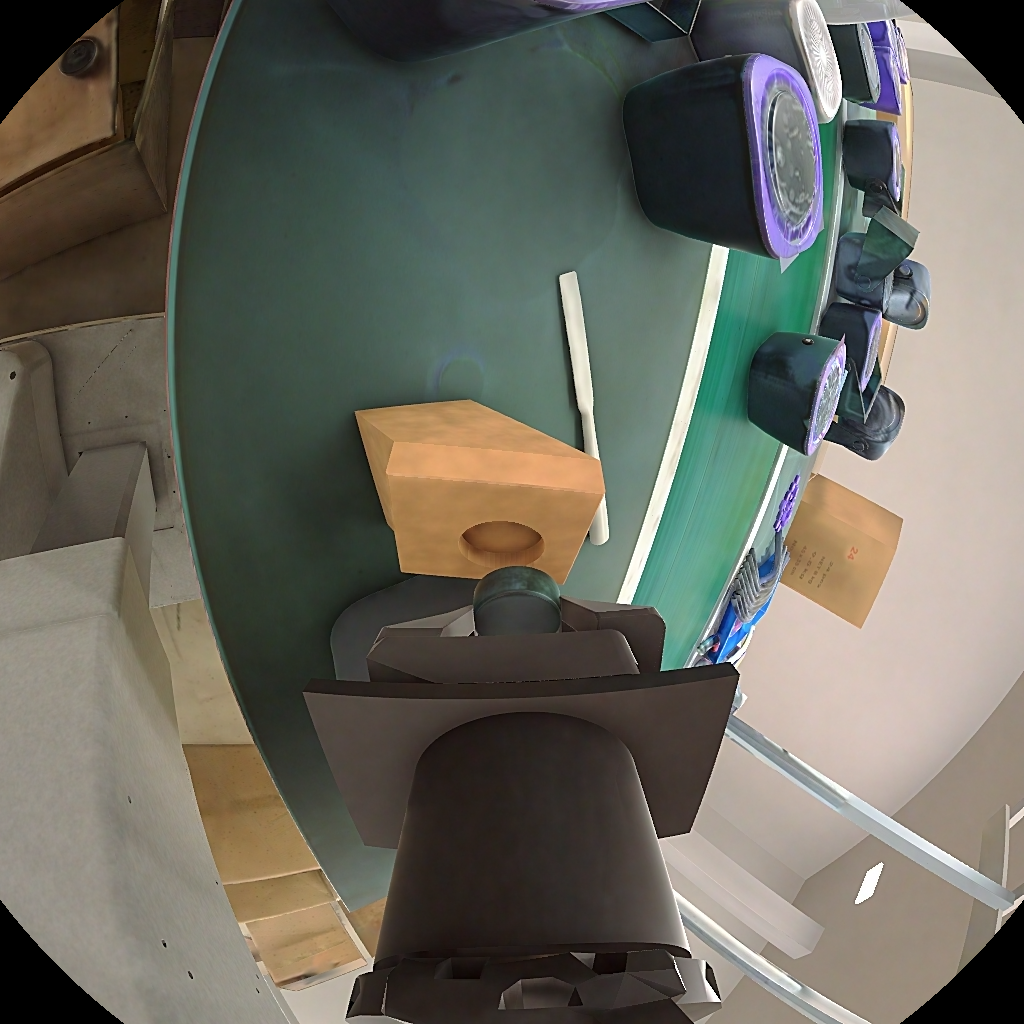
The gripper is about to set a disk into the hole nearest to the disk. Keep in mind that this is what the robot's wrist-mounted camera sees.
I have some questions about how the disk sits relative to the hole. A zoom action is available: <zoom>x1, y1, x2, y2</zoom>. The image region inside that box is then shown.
<zoom>390, 500, 580, 690</zoom>
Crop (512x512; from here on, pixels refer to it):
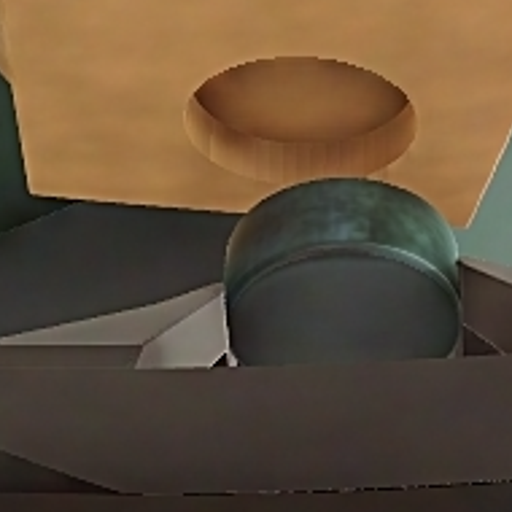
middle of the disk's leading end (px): [341, 260]
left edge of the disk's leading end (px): [225, 260]
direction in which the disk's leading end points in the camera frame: [-0.01, -0.58, 0.81]
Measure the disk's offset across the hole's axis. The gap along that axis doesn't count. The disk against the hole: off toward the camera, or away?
away
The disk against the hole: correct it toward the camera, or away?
toward the camera
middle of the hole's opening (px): [300, 126]
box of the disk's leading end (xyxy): [226, 176, 457, 334]
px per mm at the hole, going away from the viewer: 3.2
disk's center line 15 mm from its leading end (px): [343, 329]
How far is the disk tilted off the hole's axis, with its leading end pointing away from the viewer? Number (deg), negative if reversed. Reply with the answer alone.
16
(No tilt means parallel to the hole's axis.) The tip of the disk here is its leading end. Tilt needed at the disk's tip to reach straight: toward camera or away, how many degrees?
Toward, 16°
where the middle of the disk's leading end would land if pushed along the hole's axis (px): [342, 144]
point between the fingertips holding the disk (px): [342, 306]
